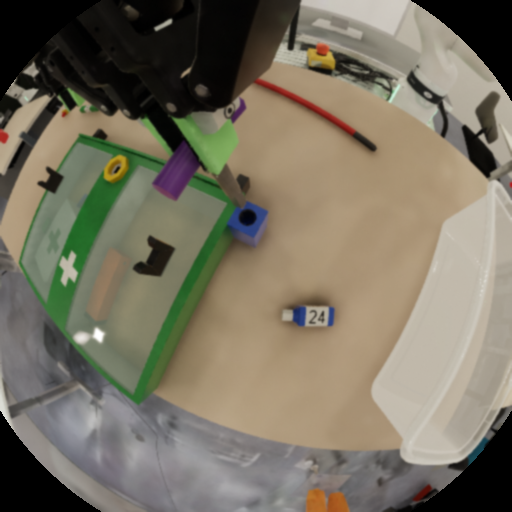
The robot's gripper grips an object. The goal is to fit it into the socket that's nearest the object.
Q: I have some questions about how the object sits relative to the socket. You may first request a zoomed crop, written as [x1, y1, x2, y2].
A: [180, 150, 280, 250]
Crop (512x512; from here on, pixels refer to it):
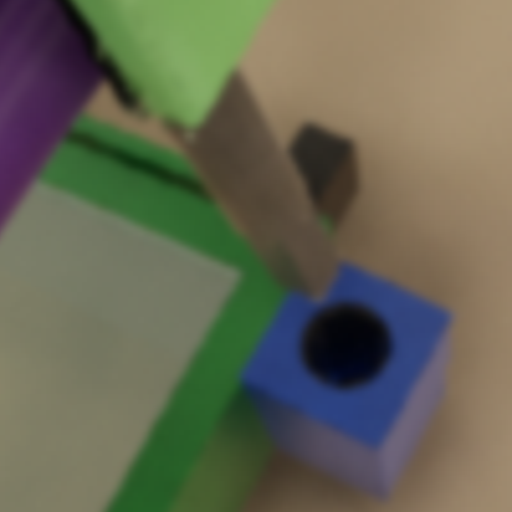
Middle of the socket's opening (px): (345, 344)
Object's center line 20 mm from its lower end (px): (275, 215)
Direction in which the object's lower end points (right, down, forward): [0.22, 0.25, 0.94]
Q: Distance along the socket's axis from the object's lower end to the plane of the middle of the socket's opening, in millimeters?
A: Hard to tell from this far: probably 14 to 33 mm. A closer look would settle it.
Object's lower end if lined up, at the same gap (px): (338, 306)
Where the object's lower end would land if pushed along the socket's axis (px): (324, 321)
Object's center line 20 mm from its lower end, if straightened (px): (302, 227)
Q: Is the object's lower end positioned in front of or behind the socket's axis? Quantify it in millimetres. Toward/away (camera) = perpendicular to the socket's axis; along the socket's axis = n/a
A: 5 mm behind
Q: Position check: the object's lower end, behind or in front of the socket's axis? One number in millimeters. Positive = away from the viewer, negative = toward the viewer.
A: +5
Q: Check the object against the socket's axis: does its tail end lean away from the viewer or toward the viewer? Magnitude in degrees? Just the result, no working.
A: 9 degrees away
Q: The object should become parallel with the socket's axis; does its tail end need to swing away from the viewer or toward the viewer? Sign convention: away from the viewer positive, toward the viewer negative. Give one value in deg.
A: -9
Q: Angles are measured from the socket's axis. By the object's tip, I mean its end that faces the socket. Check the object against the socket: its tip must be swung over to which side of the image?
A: Left
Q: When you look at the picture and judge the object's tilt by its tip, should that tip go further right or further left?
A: The tip should go further left.
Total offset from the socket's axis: 6 mm
